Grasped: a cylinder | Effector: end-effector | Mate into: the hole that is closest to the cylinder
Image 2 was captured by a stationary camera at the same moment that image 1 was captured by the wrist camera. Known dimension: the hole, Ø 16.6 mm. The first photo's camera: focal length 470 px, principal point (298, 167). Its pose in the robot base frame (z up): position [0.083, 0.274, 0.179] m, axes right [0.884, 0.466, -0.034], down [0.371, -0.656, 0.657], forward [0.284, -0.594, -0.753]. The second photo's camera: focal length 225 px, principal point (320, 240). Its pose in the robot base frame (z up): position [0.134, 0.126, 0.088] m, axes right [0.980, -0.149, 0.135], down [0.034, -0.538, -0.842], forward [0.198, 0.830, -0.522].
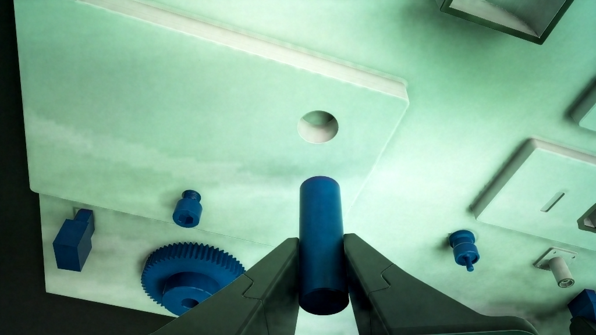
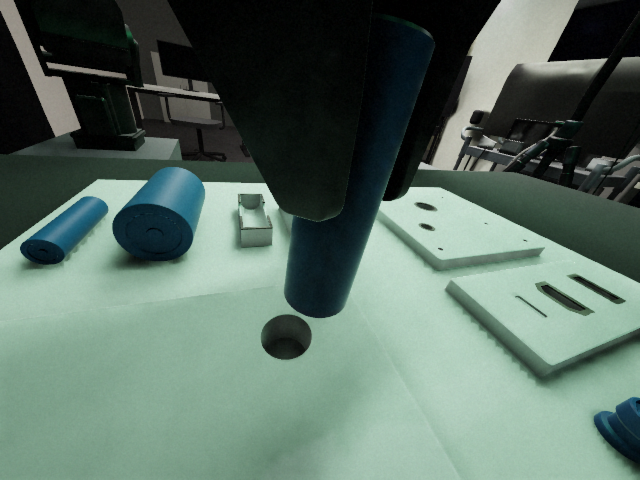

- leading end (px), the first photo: (319, 189)
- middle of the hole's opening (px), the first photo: (317, 127)
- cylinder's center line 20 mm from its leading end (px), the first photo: (321, 230)
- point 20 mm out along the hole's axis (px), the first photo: (317, 158)
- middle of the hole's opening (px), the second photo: (286, 334)
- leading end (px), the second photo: (315, 292)
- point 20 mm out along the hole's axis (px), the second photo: (290, 291)
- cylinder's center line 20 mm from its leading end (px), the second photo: (331, 222)
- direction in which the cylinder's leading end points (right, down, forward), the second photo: [-0.17, 0.83, 0.53]
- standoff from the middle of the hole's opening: 27.4 mm
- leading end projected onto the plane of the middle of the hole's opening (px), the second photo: (304, 356)
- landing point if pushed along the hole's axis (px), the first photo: (319, 145)
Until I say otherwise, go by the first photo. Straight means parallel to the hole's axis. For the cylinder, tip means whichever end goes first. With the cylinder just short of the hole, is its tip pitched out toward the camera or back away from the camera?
Out toward the camera
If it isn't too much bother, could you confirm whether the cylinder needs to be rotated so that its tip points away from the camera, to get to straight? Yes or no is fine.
Yes
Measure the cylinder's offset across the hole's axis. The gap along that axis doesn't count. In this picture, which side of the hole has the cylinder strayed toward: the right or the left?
It has strayed toward the right.
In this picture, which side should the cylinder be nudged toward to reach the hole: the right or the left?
It should be nudged toward the left.
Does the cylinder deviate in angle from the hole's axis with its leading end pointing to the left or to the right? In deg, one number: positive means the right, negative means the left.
-1.3
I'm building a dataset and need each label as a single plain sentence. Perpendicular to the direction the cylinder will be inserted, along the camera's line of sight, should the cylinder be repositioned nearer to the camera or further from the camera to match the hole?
It should be repositioned nearer to the camera.
